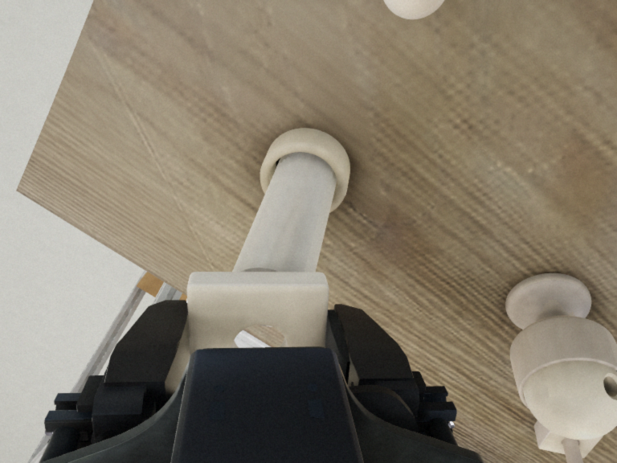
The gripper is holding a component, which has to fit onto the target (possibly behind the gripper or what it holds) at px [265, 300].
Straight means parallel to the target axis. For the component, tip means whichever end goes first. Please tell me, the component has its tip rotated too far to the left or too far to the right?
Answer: Too far to the left.
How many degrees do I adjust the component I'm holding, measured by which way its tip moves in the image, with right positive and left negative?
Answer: 10°
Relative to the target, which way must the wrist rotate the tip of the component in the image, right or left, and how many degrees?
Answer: Right, 10 degrees
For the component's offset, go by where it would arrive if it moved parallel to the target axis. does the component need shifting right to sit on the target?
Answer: no
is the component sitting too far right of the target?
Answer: yes
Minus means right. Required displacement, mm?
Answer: 0.6 mm
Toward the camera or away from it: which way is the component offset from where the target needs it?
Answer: Away
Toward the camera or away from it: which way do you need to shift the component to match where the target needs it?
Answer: Toward
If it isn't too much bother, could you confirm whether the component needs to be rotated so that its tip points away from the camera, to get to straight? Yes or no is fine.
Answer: No
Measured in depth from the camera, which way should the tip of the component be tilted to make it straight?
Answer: Toward the camera
